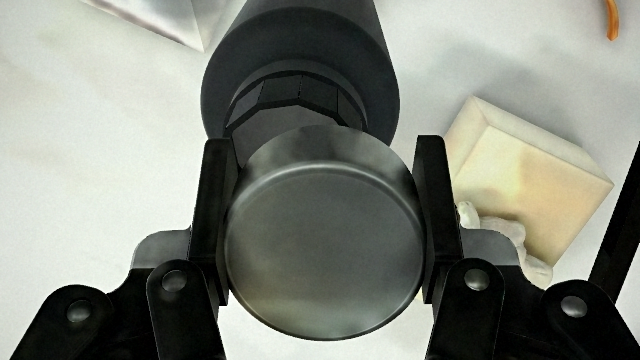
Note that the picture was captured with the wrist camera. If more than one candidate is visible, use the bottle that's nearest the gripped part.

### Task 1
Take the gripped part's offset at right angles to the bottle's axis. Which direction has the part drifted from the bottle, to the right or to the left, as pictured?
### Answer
It has drifted to the right.
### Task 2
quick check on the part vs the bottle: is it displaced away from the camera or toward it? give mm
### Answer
away from the camera, 4 mm
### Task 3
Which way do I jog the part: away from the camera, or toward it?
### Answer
toward
